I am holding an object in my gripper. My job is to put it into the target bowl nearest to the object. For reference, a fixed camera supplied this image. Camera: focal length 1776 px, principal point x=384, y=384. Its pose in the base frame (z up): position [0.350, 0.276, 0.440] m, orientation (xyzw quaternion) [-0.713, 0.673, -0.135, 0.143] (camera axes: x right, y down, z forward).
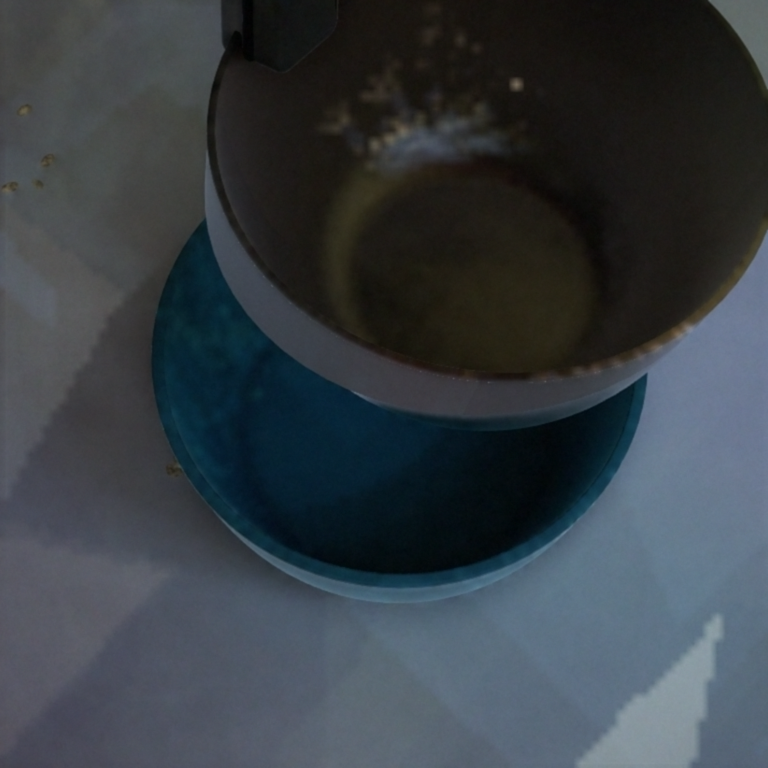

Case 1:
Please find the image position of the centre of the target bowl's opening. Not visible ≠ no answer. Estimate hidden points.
x=399, y=346

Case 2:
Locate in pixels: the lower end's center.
x=468, y=283

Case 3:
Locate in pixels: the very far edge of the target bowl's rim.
x=413, y=141

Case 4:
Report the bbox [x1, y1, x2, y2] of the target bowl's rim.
[166, 142, 634, 570]

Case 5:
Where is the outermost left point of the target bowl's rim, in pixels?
x=164, y=333

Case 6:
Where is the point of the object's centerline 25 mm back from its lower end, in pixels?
x=478, y=223

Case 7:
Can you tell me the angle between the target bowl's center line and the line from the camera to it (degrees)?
24

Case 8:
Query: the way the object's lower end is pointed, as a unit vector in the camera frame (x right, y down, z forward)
[-0.05, 0.47, 0.88]

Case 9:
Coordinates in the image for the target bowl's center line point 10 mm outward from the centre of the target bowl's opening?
x=400, y=329

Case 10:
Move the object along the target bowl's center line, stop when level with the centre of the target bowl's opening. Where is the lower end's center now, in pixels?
x=466, y=310

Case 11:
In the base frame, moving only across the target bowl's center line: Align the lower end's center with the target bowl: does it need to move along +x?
no

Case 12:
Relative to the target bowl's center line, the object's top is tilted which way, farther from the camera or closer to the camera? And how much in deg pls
6° farther

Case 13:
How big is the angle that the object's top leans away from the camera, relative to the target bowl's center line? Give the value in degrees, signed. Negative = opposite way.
6

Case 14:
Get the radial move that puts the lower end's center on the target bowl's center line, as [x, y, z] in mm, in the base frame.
[-10.4, 15.3, 0.0]

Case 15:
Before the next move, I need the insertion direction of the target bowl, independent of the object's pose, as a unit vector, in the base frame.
[0.00, 0.00, -1.00]

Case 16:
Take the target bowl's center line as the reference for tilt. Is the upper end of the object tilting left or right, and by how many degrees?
Right, 2 degrees

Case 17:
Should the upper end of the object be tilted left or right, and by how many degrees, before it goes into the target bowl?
Left, 2 degrees

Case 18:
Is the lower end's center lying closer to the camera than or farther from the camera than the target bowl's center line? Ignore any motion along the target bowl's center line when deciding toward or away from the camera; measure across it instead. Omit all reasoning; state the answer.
farther

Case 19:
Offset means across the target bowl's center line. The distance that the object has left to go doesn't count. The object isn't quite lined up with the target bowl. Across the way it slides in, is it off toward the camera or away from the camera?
away

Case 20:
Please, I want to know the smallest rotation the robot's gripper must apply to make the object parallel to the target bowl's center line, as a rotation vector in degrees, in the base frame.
[-2, -5, 0]
